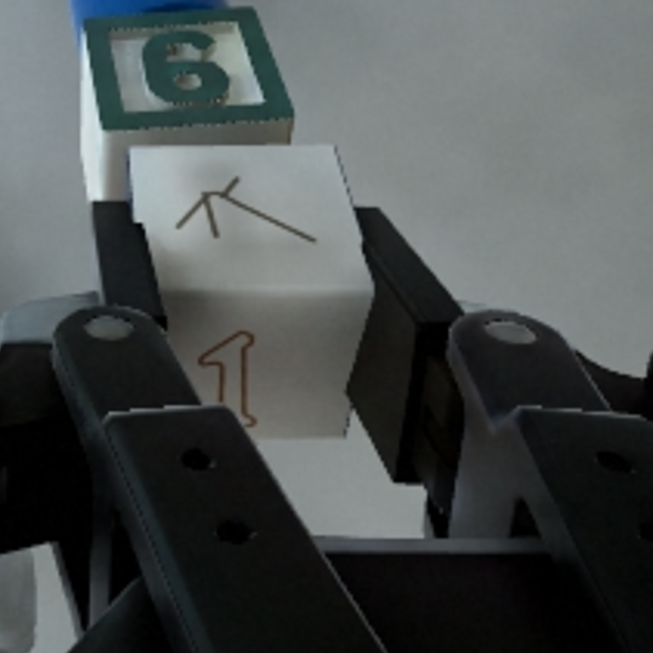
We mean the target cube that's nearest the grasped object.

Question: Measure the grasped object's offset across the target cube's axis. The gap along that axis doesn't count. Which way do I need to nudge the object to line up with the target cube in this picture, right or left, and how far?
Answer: Left, 3.3 mm

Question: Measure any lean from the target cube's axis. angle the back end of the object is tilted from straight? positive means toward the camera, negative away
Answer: +4°

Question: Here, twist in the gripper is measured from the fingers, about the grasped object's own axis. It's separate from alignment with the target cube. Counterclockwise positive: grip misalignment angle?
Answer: +2°

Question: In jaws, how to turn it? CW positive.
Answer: +2°

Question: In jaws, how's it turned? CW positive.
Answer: -2°

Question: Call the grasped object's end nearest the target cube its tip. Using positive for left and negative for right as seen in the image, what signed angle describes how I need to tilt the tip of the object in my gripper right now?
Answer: 3°

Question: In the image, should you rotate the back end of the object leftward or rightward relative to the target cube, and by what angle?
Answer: Rightward, 3°
